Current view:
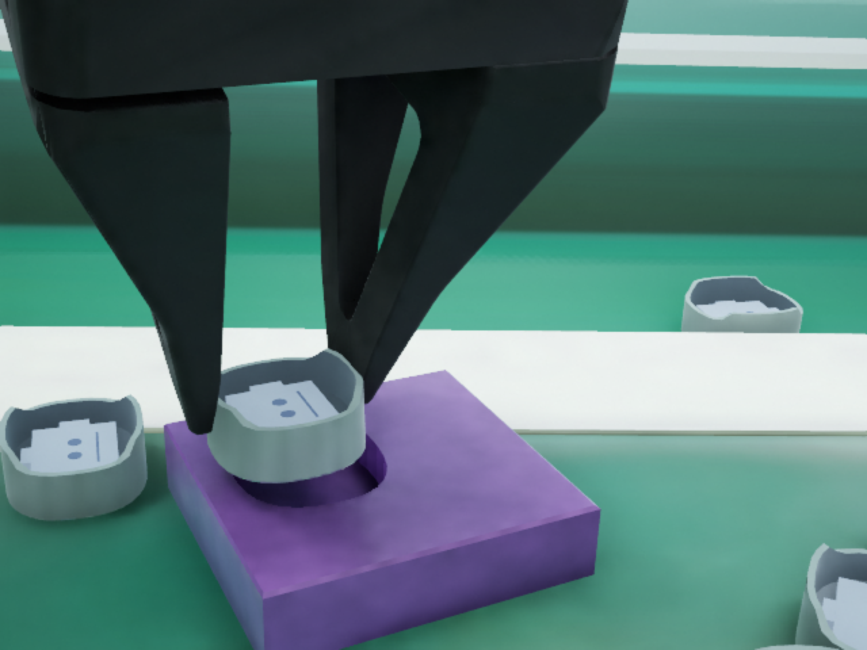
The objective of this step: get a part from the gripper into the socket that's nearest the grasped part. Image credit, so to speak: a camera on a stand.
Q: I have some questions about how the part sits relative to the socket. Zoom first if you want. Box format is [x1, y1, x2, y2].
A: [60, 240, 450, 630]
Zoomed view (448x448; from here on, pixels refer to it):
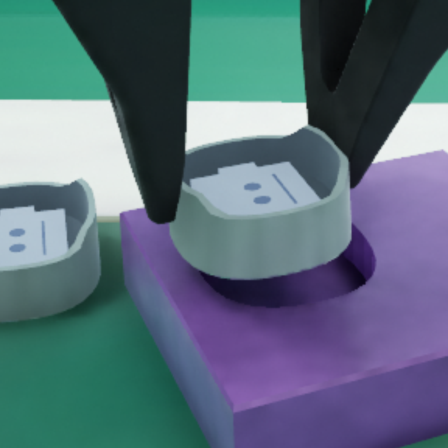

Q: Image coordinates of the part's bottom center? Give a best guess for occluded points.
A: (260, 233)

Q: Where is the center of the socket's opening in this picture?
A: (282, 251)

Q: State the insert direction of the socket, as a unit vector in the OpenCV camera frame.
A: [-0.03, 0.91, 0.41]

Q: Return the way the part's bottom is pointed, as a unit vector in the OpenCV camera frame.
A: [0.01, 0.93, 0.36]

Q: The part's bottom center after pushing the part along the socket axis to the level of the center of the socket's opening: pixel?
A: (260, 261)

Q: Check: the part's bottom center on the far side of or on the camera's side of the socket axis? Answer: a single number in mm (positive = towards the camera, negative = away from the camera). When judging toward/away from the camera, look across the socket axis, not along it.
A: 2.5

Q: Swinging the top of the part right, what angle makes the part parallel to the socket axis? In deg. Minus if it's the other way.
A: 2

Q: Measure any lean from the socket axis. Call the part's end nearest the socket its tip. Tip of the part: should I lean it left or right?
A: Left.

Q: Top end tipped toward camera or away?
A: away

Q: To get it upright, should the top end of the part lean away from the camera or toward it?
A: toward

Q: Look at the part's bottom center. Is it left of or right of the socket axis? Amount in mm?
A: Left, 3.3 mm

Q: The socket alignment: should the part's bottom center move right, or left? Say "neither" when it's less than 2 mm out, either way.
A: Right

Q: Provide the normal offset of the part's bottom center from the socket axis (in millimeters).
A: 4.1 mm
